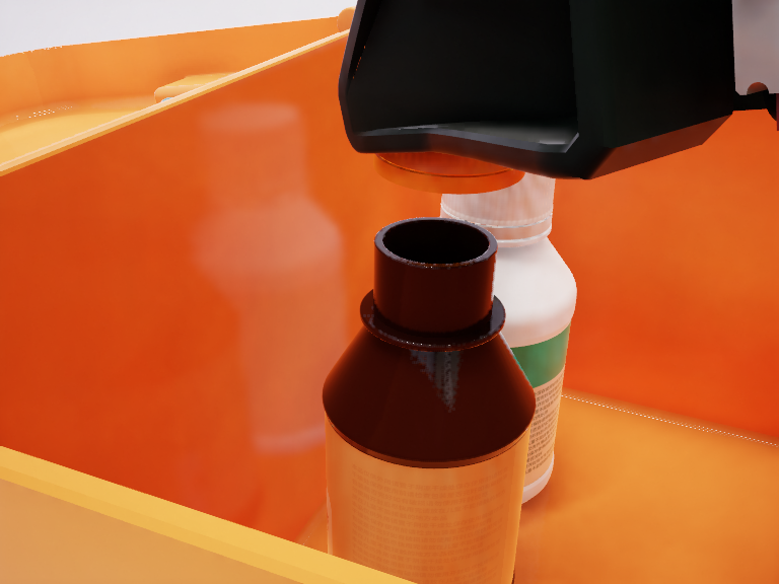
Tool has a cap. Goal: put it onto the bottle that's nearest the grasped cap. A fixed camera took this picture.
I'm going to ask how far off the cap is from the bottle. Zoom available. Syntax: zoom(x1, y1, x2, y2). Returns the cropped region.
zoom(330, 70, 590, 330)
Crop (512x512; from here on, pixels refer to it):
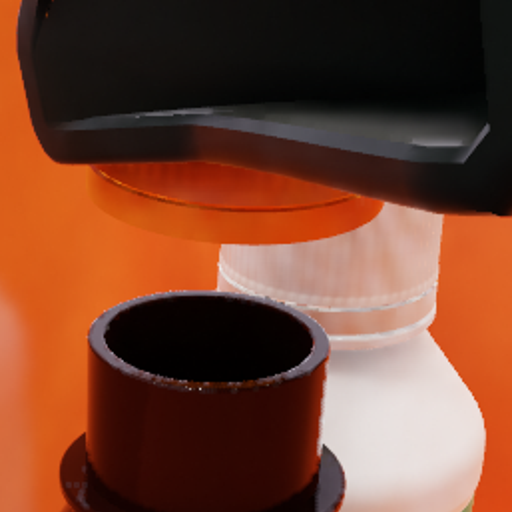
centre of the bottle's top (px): (208, 336)
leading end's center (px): (234, 190)
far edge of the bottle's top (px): (211, 289)
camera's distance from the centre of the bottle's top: 16.3 cm
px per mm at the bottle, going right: 10.2
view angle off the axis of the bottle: 66°
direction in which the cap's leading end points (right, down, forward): [-0.03, 0.88, 0.48]

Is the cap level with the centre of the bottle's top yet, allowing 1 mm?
no
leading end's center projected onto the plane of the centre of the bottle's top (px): (227, 314)
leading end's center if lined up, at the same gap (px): (214, 209)

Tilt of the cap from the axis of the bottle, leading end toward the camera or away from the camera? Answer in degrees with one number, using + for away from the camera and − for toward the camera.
+1

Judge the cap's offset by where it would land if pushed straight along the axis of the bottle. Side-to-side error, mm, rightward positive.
1.8 mm

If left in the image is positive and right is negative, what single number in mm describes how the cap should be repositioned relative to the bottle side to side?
+1.8 mm

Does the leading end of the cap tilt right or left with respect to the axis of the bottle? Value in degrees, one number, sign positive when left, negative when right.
0

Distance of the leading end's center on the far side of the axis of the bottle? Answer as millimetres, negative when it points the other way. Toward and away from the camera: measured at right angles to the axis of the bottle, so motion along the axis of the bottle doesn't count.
+5.7

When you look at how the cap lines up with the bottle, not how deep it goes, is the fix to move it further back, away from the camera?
No
